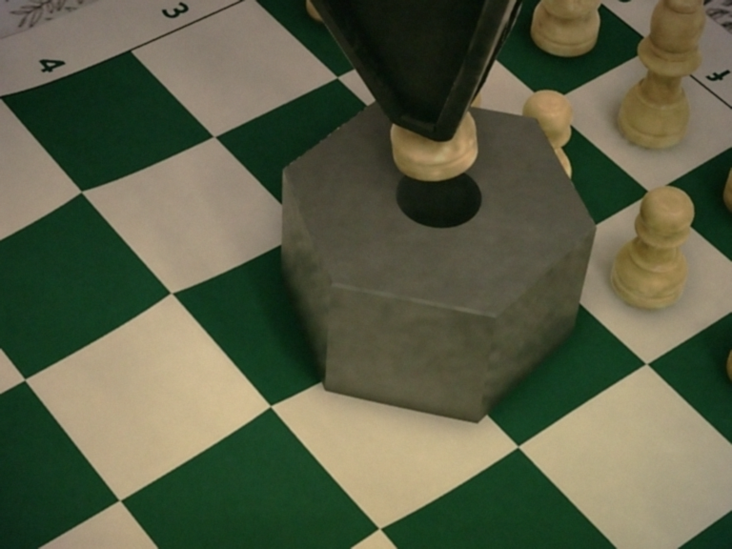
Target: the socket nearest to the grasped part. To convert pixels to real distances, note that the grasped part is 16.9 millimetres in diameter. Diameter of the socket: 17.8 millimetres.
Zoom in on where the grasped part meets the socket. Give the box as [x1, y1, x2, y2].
[330, 80, 520, 270]
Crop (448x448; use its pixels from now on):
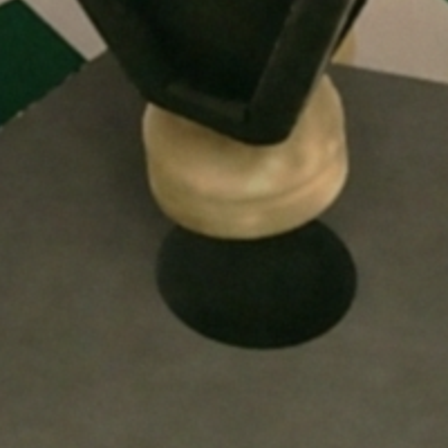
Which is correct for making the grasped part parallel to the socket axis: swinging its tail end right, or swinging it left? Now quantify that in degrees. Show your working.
Lower end at (248, 173)
10 mm back along its center line: (238, 84)
If it were straight, that would be at (258, 88)
The difference has a component of 19.5 px left
At about 11.94 px/mm, that's 19.5 / 11.94 = 1.6 mm
Its tail end leans asin(1.6 / 10) = 9° that way, so its lower end points right
So: Right, 9°
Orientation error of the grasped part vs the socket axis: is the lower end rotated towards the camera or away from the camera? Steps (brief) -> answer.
If it were straight, the grasped part would be seen about 45° from end-on
It's seen about 48° from end-on
Its tail end leans 48 - 45 = 3° away from the camera, so its lower end points towards the camera
So: Towards
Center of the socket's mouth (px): (256, 274)
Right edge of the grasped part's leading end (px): (347, 172)
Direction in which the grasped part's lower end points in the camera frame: [0.11, 0.68, 0.72]
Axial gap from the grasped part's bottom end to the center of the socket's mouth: 12.1 mm
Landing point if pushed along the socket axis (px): (237, 270)
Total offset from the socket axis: 1.7 mm
